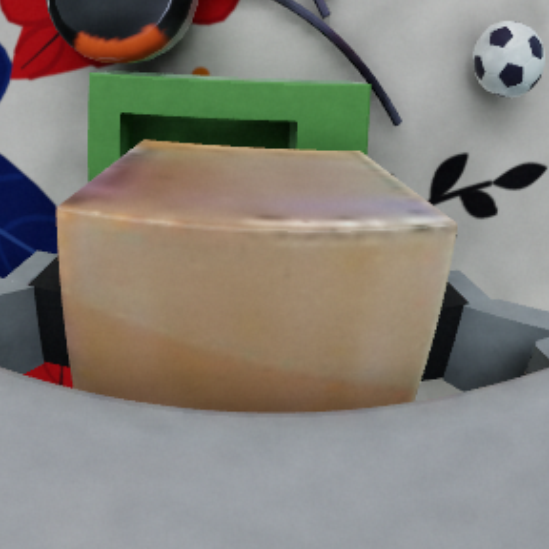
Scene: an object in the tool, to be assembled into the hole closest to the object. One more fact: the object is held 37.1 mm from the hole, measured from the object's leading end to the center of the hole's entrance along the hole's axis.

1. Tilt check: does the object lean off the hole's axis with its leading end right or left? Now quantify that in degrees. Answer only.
Right, 0.5°
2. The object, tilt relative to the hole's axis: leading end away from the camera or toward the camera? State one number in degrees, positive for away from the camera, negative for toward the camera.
-0.3
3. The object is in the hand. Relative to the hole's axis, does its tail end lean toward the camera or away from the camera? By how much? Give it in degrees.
Away, 0.3°
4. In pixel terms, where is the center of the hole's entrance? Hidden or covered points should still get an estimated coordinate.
(205, 203)
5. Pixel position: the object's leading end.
(246, 248)
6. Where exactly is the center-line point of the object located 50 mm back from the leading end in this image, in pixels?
(248, 360)
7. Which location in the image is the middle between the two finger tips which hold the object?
(247, 304)
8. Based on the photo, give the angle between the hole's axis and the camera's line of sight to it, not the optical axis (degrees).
19.1°
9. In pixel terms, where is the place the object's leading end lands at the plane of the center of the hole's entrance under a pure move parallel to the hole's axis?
(244, 206)
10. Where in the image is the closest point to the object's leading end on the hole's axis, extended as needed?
(195, 244)
